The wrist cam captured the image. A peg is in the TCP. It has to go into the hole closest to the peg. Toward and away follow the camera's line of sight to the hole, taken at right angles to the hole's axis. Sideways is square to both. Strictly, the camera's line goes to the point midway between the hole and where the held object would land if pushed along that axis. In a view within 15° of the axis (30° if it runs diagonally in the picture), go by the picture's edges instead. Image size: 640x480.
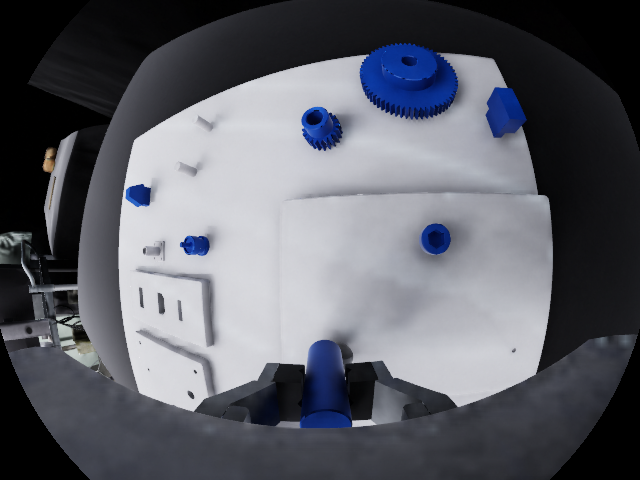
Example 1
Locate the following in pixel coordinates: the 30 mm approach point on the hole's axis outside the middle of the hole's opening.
(320, 386)
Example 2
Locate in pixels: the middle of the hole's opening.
(336, 356)
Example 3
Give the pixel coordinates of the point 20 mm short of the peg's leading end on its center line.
(325, 376)
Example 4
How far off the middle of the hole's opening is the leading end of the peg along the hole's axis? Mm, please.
6.5 mm
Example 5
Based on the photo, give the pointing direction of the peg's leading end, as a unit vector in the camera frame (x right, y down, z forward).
[0.01, -0.02, 1.00]
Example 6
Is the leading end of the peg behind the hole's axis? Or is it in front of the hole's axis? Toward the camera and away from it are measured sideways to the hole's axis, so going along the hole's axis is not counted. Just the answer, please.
In front
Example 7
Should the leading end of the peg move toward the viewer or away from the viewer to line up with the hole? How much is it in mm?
Away, 1.6 mm
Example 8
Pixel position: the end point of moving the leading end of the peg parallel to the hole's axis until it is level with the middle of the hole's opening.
(328, 348)
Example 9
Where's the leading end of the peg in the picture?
(324, 353)
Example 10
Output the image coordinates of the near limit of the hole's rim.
(344, 343)
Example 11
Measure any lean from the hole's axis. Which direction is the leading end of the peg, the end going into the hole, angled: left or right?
left
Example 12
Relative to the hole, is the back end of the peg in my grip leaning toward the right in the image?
Yes
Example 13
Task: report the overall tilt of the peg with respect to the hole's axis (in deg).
17°
